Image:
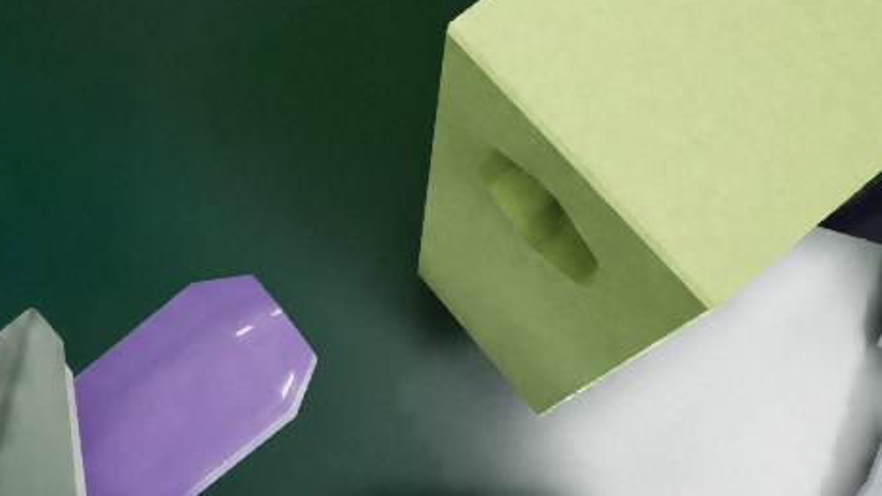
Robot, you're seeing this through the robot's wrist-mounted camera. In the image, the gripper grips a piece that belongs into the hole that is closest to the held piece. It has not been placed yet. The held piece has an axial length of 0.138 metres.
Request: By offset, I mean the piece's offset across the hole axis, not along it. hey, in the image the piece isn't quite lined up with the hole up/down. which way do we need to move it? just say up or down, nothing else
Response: down
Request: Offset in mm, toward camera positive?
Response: -1.6 mm
